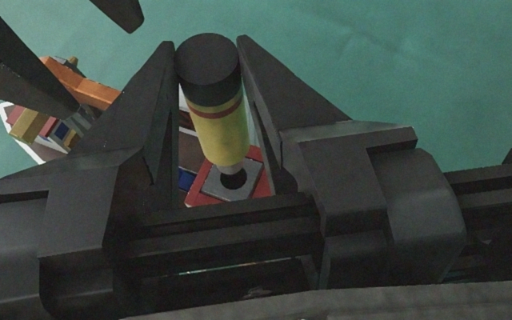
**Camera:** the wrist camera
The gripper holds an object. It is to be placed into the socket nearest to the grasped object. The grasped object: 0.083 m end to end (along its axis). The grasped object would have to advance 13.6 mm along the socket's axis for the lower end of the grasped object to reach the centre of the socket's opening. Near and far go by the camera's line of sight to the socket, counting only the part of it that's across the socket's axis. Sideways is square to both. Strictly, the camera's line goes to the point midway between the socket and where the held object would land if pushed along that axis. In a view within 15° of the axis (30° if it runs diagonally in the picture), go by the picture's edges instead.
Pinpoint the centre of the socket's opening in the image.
(233, 177)

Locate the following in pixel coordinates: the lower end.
(230, 164)

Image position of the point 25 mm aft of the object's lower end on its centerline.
(225, 140)

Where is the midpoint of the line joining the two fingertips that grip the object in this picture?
(208, 59)

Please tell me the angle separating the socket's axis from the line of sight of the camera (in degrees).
24.8

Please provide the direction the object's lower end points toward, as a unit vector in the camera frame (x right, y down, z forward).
[0.05, 0.44, 0.90]

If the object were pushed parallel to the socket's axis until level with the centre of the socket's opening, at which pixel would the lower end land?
(235, 174)

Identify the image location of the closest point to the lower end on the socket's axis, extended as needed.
(228, 166)

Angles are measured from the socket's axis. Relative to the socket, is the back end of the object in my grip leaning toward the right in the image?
Yes

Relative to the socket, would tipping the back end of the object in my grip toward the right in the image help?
No

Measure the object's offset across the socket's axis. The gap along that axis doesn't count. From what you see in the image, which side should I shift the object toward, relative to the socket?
The left

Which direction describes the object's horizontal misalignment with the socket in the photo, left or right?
Right

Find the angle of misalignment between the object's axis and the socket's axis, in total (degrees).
4.7
